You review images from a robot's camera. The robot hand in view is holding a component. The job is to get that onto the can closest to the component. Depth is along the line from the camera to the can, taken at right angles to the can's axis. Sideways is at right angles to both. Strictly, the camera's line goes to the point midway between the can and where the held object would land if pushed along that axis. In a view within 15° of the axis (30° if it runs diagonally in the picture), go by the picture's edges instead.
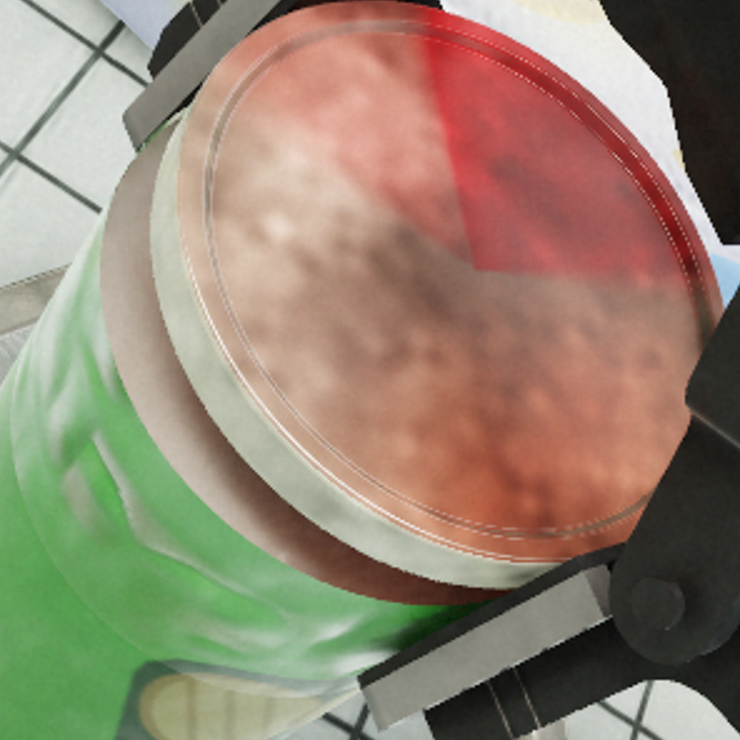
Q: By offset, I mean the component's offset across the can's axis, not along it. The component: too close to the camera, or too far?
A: Too far
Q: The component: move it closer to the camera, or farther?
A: Closer
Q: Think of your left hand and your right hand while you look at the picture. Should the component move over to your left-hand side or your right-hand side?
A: It should move over to the left-hand side.
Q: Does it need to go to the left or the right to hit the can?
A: left
